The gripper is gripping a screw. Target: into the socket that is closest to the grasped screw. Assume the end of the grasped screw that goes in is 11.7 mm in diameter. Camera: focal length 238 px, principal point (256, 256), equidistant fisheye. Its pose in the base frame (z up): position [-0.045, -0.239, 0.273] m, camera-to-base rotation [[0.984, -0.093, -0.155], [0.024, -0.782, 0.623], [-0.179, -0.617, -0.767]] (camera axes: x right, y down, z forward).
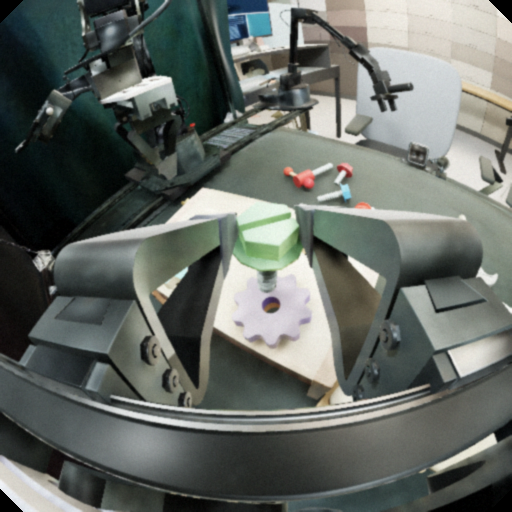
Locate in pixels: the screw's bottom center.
(266, 285)
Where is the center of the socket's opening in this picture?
(271, 304)
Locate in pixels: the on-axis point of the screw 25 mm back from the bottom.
(266, 263)
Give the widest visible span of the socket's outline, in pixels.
19
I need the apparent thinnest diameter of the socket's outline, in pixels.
16
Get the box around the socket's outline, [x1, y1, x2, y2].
[261, 296, 280, 313]
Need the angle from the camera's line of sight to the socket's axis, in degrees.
28
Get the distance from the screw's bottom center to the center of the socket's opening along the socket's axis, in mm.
9.2
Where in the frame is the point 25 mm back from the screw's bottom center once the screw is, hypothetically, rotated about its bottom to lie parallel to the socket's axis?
(259, 262)
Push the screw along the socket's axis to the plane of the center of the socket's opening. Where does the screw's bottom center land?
(268, 292)
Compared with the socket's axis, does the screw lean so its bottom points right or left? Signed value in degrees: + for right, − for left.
-7
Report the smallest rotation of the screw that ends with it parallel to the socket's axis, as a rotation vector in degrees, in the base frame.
[-3, -8, 0]
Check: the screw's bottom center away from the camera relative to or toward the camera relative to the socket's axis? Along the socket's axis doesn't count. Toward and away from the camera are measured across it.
Away
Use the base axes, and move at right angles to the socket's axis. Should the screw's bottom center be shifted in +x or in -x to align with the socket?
+x
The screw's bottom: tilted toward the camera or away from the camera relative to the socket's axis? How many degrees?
5 degrees away
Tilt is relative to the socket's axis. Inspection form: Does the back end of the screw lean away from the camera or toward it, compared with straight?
The back end leans 5° toward the camera.
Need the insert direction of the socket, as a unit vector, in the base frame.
[0.00, 0.00, -1.00]
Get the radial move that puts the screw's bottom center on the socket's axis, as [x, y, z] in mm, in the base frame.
[1.8, -8.9, 0.0]
